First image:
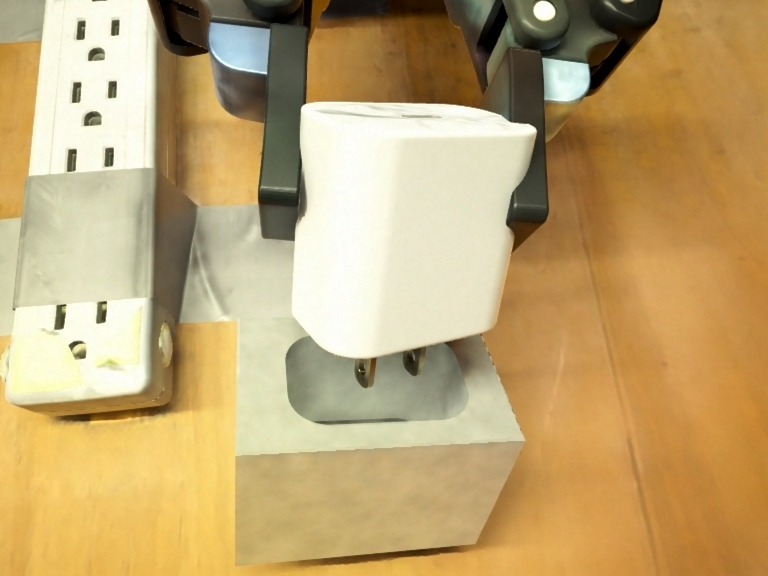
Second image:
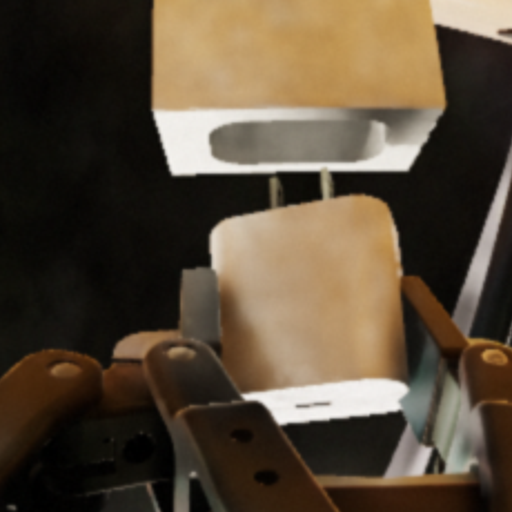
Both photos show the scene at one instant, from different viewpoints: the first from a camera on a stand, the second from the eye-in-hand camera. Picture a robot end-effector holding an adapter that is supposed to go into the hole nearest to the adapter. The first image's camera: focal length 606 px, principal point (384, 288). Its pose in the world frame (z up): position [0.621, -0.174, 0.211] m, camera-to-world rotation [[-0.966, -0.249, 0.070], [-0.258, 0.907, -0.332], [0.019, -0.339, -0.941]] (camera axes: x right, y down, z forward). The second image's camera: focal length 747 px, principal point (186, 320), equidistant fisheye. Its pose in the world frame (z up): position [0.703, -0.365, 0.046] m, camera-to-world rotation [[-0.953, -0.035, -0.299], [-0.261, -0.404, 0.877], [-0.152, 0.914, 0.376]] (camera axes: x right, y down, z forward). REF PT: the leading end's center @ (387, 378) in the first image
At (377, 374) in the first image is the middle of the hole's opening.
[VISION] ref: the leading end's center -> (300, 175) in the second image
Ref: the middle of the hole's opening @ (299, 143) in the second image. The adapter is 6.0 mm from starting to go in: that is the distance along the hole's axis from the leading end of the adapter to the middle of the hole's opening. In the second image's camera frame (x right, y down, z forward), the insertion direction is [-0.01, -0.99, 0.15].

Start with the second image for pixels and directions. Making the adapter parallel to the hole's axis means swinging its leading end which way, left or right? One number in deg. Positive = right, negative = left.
+1
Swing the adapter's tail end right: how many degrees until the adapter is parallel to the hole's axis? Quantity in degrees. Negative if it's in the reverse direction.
-1
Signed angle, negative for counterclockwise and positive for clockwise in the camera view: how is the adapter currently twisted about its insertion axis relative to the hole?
-19°
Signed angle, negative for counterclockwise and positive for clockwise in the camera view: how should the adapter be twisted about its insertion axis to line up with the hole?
19°
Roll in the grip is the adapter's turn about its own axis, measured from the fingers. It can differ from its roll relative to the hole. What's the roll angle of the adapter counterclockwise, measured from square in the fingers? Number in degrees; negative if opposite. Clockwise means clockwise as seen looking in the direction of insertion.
+25
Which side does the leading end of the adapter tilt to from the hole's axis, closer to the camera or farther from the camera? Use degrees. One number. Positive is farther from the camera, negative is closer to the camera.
+14
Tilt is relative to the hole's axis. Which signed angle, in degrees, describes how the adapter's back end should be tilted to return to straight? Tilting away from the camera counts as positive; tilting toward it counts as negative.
+14°
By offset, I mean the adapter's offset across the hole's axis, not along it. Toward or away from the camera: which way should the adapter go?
Toward the camera
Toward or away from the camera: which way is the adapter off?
Away from the camera
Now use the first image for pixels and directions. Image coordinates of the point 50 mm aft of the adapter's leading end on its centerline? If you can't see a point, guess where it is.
(416, 157)
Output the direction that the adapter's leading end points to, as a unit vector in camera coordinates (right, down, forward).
[-0.11, 0.90, 0.43]
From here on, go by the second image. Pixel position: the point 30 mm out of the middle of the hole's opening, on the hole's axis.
(305, 265)
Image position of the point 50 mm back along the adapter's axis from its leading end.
(312, 371)
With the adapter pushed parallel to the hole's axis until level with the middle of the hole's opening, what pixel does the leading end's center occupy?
(299, 152)
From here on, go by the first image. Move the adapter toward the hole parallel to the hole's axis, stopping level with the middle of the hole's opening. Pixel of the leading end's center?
(383, 395)
